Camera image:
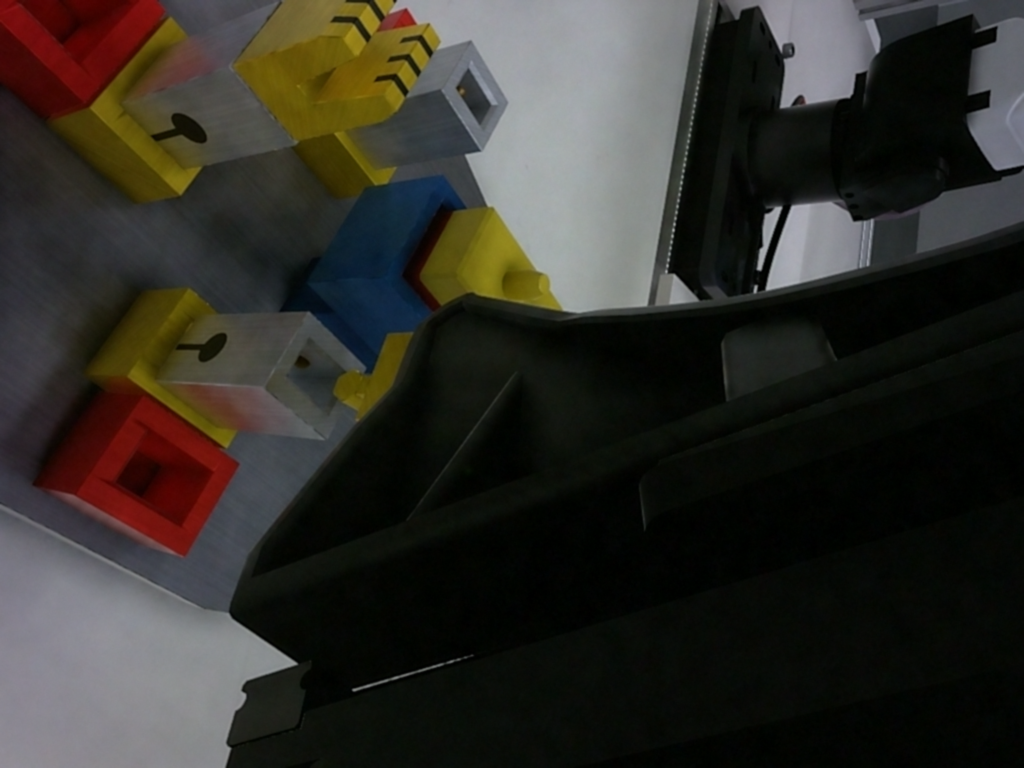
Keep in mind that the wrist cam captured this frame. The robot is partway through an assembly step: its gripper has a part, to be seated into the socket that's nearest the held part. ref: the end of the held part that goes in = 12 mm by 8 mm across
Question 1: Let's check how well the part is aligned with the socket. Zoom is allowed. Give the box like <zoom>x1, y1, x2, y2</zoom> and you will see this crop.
<zoom>230, 260, 440, 470</zoom>
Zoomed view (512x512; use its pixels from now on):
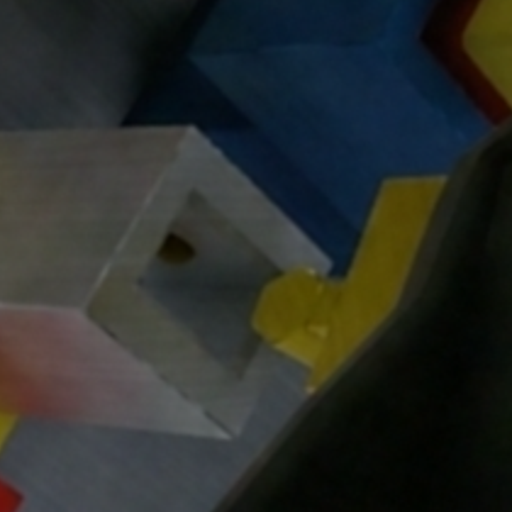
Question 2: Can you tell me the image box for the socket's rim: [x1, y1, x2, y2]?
[137, 193, 288, 374]
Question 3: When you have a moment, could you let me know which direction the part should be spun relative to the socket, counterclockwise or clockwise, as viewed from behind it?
Clockwise
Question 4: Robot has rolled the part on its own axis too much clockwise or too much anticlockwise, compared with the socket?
anticlockwise
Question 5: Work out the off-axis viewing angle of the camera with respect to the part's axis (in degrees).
36°
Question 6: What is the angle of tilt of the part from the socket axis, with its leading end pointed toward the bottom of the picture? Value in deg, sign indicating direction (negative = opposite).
+1
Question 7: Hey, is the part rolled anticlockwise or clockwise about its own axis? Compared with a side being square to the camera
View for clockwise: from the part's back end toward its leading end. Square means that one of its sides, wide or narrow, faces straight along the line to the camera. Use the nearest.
clockwise
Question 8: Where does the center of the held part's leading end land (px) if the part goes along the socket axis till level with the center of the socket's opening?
(281, 327)
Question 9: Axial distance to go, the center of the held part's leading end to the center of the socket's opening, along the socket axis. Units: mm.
3 mm
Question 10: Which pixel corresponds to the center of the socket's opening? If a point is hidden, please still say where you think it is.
(216, 285)
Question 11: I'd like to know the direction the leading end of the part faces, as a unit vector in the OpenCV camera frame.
[-0.73, -0.01, 0.68]
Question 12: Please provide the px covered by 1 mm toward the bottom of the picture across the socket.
10.7
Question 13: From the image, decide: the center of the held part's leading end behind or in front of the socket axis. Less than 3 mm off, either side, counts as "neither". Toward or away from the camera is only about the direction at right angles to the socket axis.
behind
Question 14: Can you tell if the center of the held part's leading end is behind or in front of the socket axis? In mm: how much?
behind, 8 mm
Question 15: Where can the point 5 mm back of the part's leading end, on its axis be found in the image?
(335, 330)
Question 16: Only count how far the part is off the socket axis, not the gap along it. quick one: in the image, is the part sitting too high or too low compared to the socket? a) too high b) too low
b
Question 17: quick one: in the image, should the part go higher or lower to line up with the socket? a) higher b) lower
a
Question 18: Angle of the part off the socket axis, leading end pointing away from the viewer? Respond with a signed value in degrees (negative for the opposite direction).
+7
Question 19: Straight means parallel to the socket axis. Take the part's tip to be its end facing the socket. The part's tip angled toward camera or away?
away
